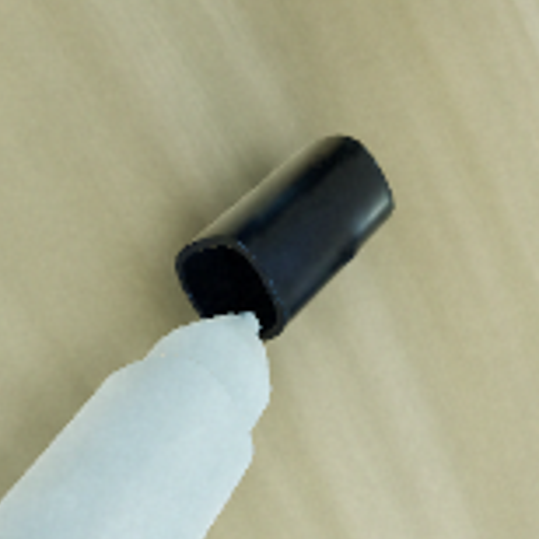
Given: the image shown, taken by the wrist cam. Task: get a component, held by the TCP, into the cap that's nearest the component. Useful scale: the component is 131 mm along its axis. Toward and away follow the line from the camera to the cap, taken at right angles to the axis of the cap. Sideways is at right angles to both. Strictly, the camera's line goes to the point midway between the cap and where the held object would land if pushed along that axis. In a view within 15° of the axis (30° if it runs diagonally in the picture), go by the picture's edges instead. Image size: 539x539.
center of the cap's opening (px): (228, 293)
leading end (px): (249, 319)
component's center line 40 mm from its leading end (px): (118, 500)
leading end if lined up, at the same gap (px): (214, 305)
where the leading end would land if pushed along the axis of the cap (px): (263, 306)
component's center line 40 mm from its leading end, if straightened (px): (54, 501)
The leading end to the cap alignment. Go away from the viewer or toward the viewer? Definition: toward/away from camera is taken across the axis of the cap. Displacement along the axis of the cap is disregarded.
away
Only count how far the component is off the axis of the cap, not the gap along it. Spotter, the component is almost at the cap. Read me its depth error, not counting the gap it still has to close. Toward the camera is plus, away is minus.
+3.9 mm
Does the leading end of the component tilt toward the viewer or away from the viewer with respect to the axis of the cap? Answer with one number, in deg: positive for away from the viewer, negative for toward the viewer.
+14
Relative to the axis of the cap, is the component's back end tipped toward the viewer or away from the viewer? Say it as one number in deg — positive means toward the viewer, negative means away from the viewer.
+14
